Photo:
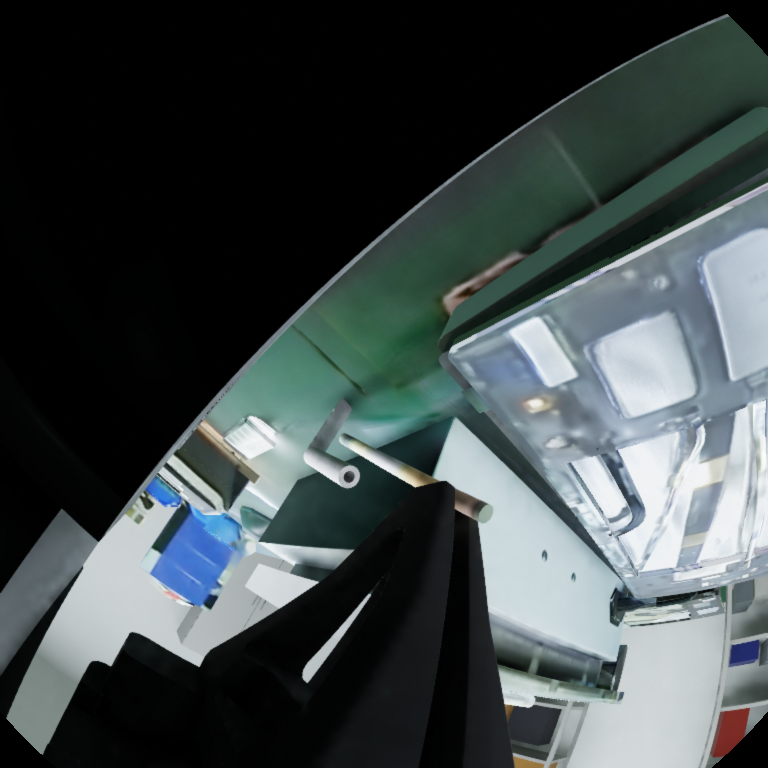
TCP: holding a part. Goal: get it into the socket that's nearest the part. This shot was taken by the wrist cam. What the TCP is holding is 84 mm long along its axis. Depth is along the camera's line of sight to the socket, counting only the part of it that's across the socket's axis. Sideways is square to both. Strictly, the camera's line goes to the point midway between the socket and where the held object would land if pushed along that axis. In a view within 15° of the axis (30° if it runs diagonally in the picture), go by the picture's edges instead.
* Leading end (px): [344, 438]
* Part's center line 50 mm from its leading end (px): [406, 473]
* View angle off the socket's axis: 30°
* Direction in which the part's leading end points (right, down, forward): [-0.48, -0.07, 0.88]
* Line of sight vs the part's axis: 26°
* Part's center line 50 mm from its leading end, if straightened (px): [413, 462]
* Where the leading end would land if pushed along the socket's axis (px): [340, 437]
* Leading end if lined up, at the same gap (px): [352, 478]

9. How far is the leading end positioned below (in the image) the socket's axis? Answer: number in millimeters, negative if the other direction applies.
-14

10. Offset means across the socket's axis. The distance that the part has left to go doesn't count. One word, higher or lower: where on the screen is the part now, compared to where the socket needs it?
higher

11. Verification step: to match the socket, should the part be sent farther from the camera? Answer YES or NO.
YES

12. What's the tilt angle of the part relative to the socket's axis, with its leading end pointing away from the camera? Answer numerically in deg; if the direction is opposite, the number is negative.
1

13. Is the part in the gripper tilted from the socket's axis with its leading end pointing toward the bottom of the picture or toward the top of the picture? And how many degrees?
Up, 4°

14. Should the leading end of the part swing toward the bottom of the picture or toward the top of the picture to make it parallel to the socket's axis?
Down
